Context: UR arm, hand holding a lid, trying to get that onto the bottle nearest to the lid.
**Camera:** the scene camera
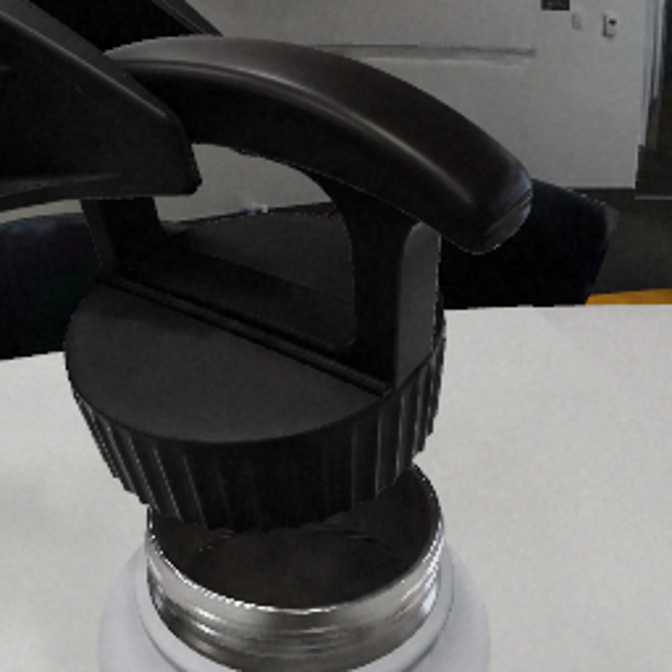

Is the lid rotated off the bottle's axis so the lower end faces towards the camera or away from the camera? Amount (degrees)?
Away, 12°

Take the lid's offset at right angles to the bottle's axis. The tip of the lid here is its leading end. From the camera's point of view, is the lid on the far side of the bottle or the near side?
The far side

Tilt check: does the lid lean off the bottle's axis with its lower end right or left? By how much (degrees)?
Right, 4°

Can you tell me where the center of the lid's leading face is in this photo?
(264, 395)

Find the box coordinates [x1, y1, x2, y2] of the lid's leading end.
[97, 296, 437, 534]

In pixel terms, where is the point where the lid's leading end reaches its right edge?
(435, 381)

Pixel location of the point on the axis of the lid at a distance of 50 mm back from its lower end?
(223, 161)

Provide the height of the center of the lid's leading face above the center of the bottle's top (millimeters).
15.0 mm

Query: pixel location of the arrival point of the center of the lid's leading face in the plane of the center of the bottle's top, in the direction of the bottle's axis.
(267, 457)
